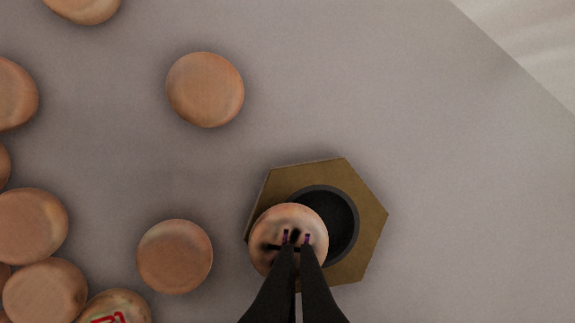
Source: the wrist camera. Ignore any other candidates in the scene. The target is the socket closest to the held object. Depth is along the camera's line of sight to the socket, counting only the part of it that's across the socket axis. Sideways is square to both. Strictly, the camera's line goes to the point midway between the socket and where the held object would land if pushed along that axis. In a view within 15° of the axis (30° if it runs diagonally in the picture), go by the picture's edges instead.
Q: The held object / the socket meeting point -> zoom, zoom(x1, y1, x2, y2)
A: zoom(190, 113, 400, 323)
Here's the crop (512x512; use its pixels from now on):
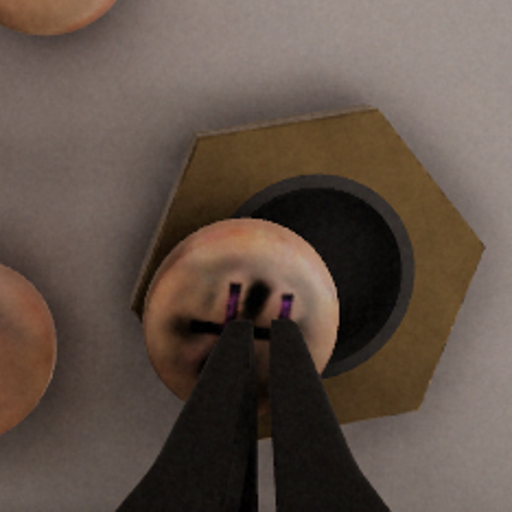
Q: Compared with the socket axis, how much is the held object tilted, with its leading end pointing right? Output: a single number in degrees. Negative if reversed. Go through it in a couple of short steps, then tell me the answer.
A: Leading end at (241, 304)
10 mm back along its center line: (239, 328)
If it were straight, that would be at (249, 324)
The difference has a component of 10.7 px left
At about 7.36 px/mm, that's 10.7 / 7.36 = 1.5 mm
Its rear end leans asin(1.5 / 10) = 9° that way, so its leading end points right
Answer: 9
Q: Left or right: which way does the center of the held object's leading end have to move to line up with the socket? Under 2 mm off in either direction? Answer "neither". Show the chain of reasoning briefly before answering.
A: Leading end at (241, 304), socket at (311, 278)
Gap along the axis ≈ 6.9 mm
Pushed straight in, it lands at (236, 291)
Its miss has a component of 72.1 px left
Scale that way ≈ 6.5 px/mm
Offset = 72.1 / 6.5 = 11.1 mm
Answer: right
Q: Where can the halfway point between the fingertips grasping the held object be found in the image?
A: (263, 351)
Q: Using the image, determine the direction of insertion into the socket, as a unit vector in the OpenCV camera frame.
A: [-0.11, -0.09, 0.99]
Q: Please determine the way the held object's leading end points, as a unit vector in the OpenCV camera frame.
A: [0.03, -0.14, 0.99]
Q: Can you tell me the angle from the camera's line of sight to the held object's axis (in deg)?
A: 19 deg
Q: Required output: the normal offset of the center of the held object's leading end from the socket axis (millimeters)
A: 11.8 mm
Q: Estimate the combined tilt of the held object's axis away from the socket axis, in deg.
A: 8 deg
